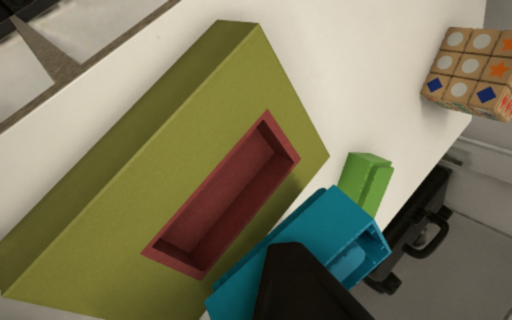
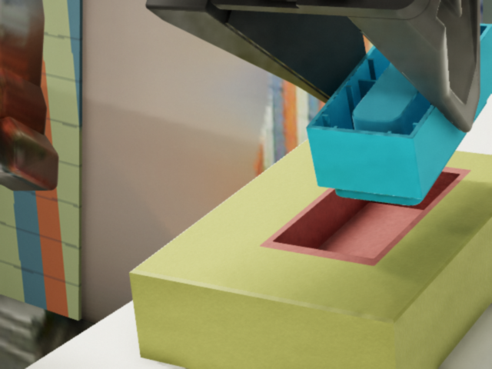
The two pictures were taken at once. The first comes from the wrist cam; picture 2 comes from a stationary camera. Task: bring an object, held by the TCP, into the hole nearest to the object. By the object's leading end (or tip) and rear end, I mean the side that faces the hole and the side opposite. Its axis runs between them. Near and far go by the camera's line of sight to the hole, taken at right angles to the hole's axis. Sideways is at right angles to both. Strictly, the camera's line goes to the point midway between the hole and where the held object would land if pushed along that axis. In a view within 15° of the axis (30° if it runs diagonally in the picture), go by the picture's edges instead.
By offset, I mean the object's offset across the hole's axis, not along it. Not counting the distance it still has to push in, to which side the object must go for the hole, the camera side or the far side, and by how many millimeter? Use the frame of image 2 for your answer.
To the far side, 9.1 mm.
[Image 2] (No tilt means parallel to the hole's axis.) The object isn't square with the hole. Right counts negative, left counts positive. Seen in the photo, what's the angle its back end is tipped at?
6°
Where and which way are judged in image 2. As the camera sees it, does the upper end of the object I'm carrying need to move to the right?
Yes
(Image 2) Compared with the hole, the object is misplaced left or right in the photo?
Right
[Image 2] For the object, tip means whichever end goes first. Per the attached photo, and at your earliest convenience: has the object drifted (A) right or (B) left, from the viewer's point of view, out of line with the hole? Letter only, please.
A
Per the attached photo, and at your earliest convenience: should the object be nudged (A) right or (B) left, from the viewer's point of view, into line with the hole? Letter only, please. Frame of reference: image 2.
B
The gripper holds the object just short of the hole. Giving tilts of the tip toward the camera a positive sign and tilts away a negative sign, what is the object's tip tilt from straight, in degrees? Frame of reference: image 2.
-10°
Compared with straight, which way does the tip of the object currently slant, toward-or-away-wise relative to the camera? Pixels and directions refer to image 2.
Away from the camera
